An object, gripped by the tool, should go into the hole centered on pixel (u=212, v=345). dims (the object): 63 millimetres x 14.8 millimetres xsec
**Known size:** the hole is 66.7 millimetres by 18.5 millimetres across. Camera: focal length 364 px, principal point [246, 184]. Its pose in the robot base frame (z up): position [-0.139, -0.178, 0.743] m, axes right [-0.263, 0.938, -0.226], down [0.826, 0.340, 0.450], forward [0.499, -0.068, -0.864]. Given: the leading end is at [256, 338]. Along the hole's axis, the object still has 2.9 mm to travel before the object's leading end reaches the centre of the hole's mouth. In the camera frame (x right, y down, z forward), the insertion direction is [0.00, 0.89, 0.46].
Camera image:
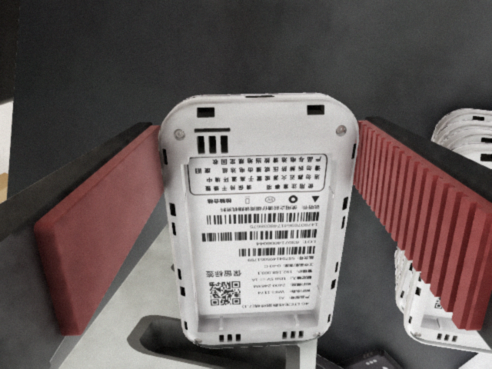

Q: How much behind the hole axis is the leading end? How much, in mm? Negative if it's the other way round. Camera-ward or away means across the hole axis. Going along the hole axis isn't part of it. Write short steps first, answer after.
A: Leading end at [256, 338], hole at [212, 345]
Gap along the axis ≈ 2.9 mm
Pushed straight in, it lands at [256, 342]
Its miss has a component of 1.3 px away from the viewer
Scale that way ≈ 1.89 px/mm
Offset = 1.3 / 1.89 = 0.7 mm
Answer: 0.7
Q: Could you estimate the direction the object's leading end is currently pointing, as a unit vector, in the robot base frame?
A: [0.96, 0.27, -0.02]
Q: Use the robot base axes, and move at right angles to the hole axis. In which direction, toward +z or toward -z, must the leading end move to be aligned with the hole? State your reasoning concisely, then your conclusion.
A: Move to the right ≈ -19.6 mm, along [-0.26, 0.93, -0.26]
Move away from the viewer ≈ -0.7 mm, along [0.07, -0.26, -0.96]
z: -19.6 × -0.26 + -0.7 × -0.96 = 5.8 mm
Answer: +z
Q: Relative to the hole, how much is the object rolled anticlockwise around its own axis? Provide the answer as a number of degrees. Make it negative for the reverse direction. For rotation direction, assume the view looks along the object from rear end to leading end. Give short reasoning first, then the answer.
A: Across its leading end, its midline runs from [203, 341] to [308, 335]
Matched to the hole, that would run from [206, 328] to [309, 348]
So it's rolled about 16° anticlockwise
Answer: 16
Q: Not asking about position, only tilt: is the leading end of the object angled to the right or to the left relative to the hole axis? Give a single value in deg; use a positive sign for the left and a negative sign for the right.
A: -1
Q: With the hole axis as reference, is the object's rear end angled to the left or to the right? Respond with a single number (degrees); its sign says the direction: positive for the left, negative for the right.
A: 1
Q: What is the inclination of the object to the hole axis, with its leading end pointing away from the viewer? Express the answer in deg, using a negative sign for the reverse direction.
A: 1
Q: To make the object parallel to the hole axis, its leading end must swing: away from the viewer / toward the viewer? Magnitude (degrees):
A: toward, 1°
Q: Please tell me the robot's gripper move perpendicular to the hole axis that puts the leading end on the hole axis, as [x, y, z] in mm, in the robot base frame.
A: [5.0, -18.1, 5.9]
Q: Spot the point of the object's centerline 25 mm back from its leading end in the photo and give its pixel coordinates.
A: [256, 297]
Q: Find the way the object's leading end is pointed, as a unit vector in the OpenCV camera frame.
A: [0.01, 0.88, 0.48]
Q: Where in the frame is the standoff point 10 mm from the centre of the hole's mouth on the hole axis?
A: [211, 329]
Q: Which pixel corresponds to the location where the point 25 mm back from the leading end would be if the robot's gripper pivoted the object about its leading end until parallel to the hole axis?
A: [257, 296]
